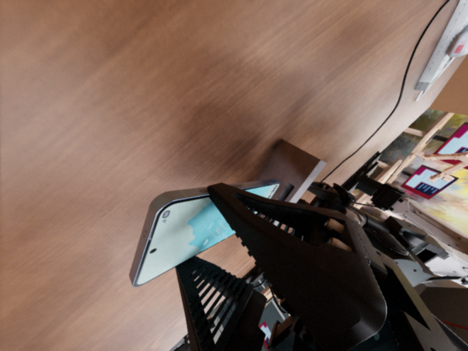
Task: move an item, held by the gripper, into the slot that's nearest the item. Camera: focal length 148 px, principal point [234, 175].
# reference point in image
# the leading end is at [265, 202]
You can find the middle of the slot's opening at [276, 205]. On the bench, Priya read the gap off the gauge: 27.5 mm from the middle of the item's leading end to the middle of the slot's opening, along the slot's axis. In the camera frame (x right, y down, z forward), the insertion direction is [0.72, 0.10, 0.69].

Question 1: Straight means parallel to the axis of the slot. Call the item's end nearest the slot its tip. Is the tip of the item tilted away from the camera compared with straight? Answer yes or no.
yes

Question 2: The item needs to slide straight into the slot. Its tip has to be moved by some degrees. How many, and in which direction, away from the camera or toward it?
7.2 degrees, toward the camera.

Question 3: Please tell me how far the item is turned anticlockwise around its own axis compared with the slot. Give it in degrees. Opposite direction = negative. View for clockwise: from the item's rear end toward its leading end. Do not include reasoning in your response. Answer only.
0.1

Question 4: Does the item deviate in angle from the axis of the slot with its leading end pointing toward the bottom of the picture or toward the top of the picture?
Up

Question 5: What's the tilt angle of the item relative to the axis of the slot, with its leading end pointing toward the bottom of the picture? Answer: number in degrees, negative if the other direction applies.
-8.4

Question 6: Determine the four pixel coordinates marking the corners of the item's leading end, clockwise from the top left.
[275, 180], [280, 184], [255, 221], [251, 217]

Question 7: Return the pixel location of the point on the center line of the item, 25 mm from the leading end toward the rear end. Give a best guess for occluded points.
[255, 205]

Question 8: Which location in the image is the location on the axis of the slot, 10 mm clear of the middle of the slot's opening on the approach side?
[272, 205]

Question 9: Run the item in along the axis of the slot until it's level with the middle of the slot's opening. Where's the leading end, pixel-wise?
[276, 201]

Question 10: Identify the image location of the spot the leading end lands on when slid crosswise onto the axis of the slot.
[265, 205]
